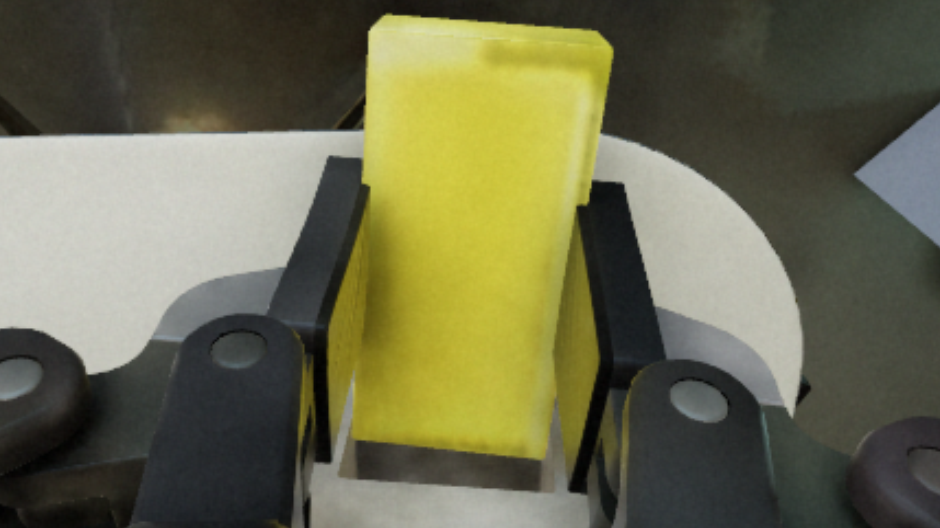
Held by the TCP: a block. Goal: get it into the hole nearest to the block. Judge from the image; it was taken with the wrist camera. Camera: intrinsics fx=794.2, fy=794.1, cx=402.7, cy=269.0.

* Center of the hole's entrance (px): (448, 446)
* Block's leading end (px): (449, 422)
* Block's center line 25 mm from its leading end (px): (464, 280)
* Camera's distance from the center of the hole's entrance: 13.1 cm
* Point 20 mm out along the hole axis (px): (452, 340)
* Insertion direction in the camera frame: [-0.01, 0.89, 0.45]
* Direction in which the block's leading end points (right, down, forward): [-0.06, 0.91, 0.42]
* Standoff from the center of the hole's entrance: 5 mm
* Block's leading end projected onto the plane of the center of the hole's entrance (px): (448, 445)
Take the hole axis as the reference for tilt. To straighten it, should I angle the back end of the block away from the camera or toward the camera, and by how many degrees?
Toward the camera, 2.2 degrees
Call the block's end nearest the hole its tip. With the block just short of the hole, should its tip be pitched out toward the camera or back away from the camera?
Back away from the camera
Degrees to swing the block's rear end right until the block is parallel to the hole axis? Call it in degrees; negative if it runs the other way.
-2.9
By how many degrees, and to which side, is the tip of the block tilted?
2.9° to the left
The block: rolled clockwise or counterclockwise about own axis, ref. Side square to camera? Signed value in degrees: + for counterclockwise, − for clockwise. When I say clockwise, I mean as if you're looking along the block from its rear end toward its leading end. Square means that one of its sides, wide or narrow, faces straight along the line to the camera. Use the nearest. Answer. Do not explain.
1.1
